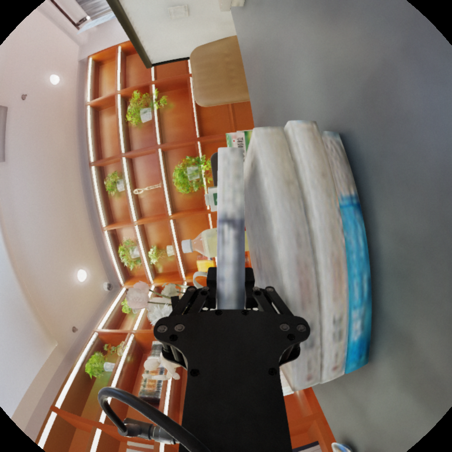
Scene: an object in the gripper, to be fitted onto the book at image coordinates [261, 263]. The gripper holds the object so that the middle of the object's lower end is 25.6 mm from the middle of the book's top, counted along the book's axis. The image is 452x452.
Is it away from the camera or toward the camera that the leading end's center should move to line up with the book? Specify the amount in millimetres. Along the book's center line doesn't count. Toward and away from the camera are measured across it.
Unclear from this view: probably between 34.0 mm toward and 9.0 mm toward. A closer look or another angle would help.
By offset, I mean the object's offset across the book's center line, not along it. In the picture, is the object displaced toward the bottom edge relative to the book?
Yes
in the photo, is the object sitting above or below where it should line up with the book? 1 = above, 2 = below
2
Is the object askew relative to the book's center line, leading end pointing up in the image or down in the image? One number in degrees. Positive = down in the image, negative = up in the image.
9
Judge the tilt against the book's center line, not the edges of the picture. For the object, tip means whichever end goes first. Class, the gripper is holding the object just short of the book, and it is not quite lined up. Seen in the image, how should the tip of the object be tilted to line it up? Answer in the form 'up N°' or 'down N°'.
up 9°
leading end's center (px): [238, 274]
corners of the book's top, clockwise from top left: [253, 127], [292, 392], [260, 330], [237, 184]
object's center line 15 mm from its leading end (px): [225, 274]
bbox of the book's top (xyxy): [237, 127, 292, 392]
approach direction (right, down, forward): [0.99, -0.15, 0.04]
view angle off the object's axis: 86°
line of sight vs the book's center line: 79°
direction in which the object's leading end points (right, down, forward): [1.00, 0.00, 0.00]
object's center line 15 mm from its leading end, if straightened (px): [225, 276]
